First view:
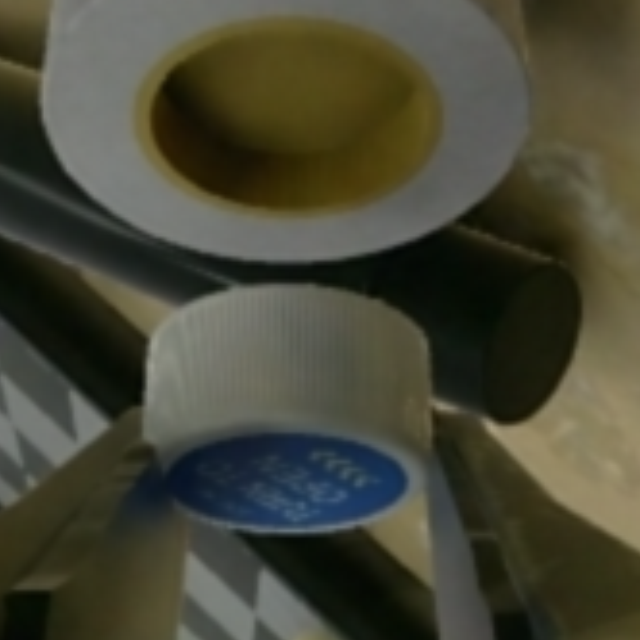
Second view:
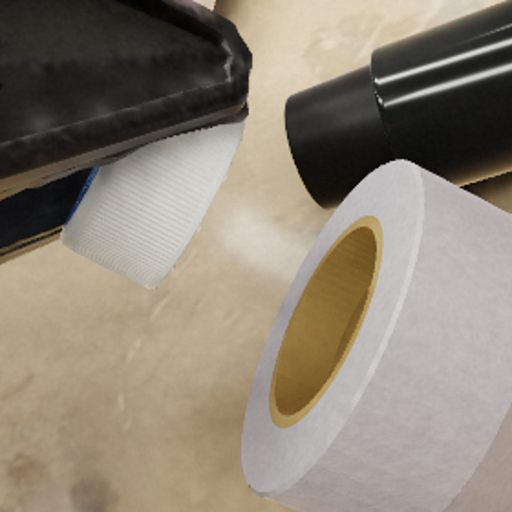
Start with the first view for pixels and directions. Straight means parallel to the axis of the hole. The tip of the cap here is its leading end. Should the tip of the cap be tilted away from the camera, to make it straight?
Yes

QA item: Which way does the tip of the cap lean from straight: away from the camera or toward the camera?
The tip leans 2° toward the camera.

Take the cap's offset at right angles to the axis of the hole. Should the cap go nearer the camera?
Yes
